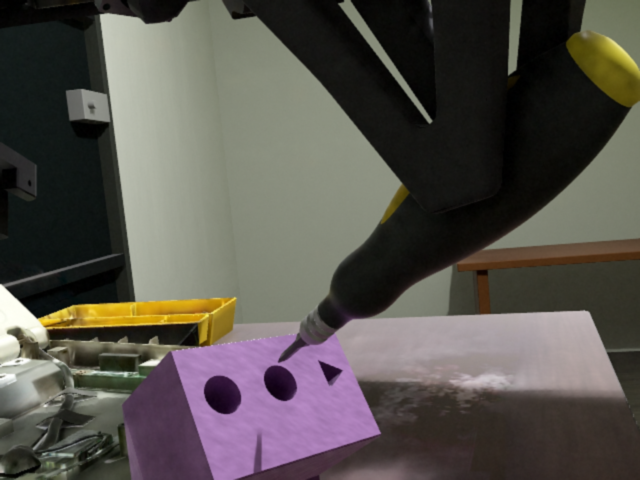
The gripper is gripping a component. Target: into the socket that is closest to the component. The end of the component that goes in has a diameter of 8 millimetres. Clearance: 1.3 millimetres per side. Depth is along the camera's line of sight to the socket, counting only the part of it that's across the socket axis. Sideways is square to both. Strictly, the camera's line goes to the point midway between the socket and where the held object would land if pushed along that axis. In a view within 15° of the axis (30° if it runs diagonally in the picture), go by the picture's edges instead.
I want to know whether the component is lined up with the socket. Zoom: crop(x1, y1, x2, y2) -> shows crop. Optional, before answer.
crop(220, 290, 370, 440)
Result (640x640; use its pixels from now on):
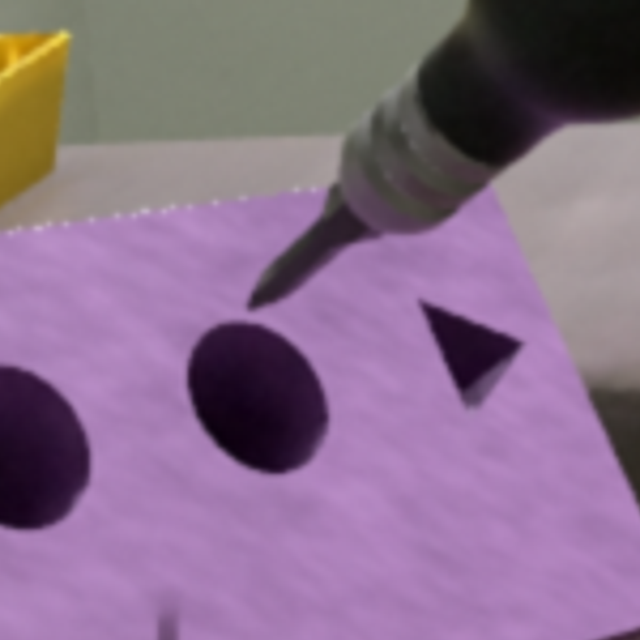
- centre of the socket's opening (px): (258, 396)
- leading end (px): (250, 307)
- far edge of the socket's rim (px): (304, 355)
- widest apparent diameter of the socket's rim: 165 px
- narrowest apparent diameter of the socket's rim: 123 px
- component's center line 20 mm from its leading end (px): (428, 147)
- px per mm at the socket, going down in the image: 15.6
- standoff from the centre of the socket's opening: 0.0085 m
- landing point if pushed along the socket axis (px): (181, 368)
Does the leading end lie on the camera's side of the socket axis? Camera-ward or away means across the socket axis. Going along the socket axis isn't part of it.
yes
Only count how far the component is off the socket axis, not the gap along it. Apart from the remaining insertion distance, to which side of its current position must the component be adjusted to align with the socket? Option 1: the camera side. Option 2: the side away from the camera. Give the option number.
2
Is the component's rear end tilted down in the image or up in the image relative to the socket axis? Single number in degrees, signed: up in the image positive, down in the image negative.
0
